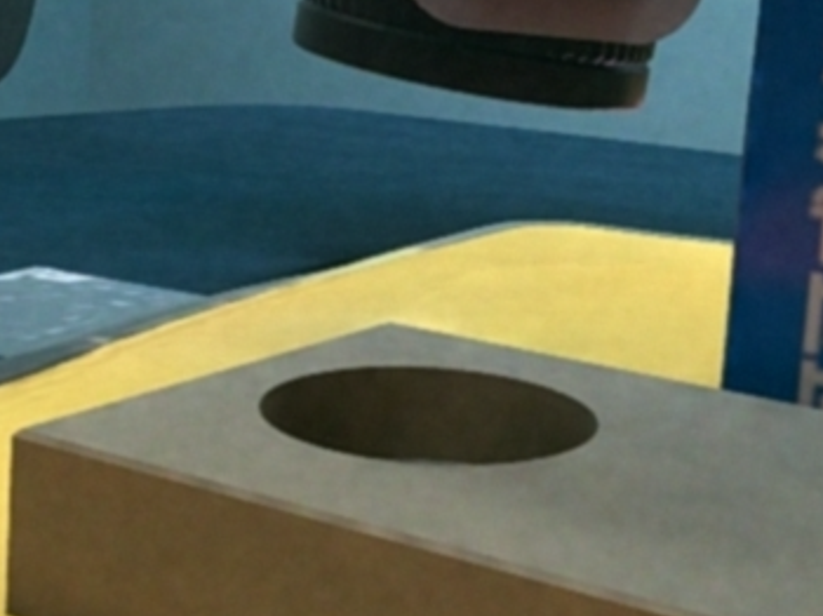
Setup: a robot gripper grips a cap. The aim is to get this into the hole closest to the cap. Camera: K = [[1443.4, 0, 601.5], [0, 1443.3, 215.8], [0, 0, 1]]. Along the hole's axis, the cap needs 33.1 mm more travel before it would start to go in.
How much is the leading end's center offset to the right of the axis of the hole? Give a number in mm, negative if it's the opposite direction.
1.1
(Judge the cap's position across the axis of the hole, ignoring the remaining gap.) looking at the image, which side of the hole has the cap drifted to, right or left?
right
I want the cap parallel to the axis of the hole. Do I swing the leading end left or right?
Right
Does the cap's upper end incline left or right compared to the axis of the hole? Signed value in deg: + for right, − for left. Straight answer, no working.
6
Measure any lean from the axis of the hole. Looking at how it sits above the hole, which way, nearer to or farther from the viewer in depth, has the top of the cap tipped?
Toward the viewer
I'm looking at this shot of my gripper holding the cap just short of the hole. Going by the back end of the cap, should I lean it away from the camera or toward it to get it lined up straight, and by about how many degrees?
Away from the camera, 3°
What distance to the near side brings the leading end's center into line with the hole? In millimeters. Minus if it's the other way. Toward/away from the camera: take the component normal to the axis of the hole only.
-11.3
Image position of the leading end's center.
(469, 73)
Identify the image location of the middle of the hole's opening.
(431, 410)
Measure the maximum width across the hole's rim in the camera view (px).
340 px
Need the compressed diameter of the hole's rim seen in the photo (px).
97 px
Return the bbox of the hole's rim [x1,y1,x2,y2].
[259, 366, 598, 465]
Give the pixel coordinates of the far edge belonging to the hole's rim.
(435, 367)
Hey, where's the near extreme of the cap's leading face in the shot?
(467, 95)
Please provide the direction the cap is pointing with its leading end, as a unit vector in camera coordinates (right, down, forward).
[-0.20, 0.96, 0.19]
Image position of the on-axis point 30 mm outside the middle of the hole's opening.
(455, 99)
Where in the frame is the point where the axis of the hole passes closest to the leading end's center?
(457, 65)
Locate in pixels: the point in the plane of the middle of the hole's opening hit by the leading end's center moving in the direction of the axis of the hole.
(440, 447)
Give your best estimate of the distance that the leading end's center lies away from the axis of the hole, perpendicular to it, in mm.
11.3 mm
